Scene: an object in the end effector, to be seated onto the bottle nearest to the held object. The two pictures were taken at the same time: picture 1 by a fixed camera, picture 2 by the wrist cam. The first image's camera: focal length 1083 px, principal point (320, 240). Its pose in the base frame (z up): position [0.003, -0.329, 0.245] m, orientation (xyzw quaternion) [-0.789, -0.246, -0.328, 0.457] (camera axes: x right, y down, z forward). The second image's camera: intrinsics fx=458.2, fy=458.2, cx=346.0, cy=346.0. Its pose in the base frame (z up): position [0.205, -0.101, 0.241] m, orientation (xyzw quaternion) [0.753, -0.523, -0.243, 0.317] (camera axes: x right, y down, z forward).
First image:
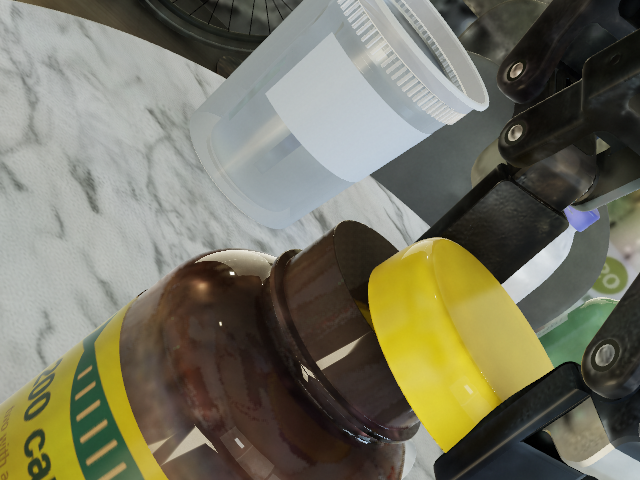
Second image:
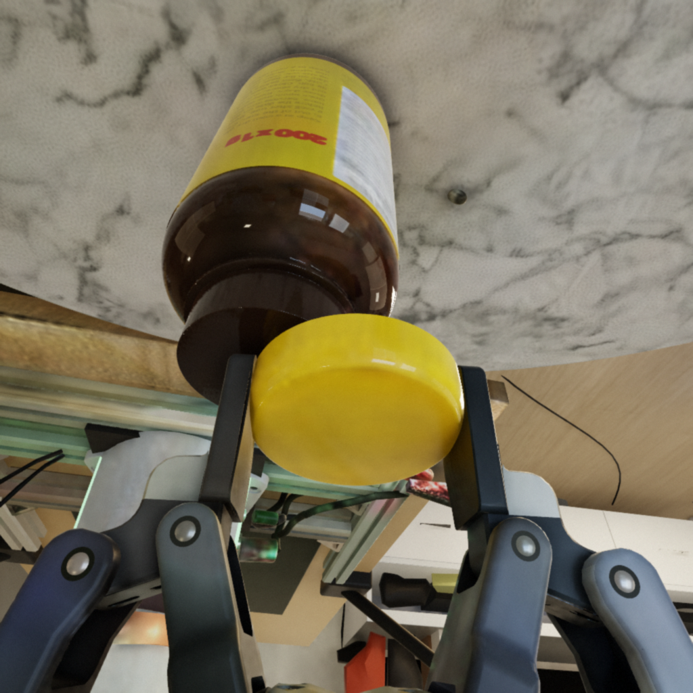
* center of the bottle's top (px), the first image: (402, 305)
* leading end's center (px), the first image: (448, 376)
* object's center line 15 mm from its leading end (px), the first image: (506, 341)
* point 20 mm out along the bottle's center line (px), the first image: (470, 258)
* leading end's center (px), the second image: (355, 390)
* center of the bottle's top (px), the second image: (264, 371)
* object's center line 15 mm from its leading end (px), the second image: (355, 436)
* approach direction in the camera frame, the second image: [0.03, -0.73, 0.68]
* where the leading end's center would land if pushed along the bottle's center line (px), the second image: (355, 373)
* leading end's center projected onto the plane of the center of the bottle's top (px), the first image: (426, 390)
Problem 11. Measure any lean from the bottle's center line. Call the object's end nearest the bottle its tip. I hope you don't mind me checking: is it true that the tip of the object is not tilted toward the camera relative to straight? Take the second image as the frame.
Yes
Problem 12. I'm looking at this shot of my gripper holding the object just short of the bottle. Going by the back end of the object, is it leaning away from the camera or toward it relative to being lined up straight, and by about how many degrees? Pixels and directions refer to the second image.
Toward the camera, 2°
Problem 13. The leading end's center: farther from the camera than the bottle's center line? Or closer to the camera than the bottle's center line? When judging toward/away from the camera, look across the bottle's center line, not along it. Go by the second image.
closer
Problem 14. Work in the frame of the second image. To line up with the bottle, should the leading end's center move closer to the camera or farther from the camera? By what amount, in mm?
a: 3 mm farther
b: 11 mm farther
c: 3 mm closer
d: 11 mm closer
a
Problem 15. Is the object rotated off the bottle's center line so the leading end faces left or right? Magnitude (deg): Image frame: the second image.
left, 1°
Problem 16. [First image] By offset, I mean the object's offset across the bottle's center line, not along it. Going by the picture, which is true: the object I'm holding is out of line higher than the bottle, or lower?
lower
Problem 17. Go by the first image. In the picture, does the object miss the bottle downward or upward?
It misses downward in the picture.
